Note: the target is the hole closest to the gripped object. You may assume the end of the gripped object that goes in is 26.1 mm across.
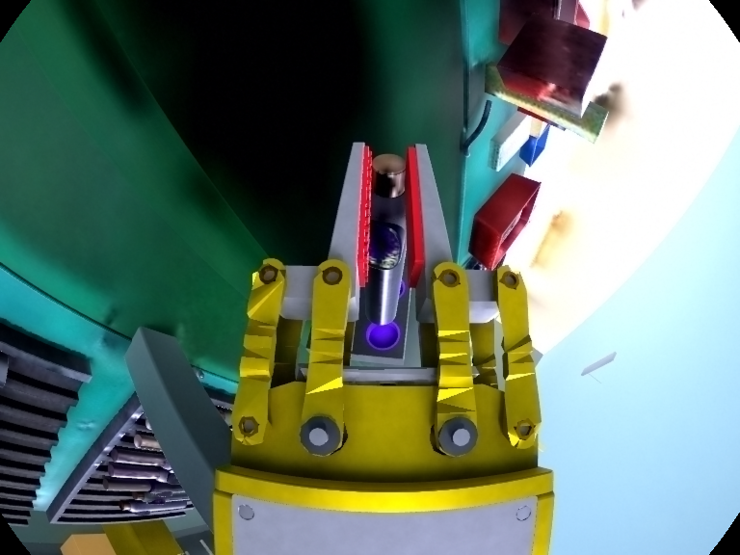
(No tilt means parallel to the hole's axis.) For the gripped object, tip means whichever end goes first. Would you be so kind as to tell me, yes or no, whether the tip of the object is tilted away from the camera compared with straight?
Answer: Yes

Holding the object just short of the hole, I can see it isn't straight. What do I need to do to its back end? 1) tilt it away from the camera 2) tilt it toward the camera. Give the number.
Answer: 1

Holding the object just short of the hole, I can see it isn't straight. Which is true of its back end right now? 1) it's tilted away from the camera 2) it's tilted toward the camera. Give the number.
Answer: 2

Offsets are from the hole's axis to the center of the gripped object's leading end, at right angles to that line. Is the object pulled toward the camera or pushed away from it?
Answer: pulled

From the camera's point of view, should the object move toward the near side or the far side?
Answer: Toward the far side.

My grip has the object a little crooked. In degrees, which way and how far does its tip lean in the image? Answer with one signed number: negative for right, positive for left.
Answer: 6°

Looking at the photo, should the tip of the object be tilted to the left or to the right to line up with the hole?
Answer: To the right.

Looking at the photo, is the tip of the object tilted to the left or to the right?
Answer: To the left.
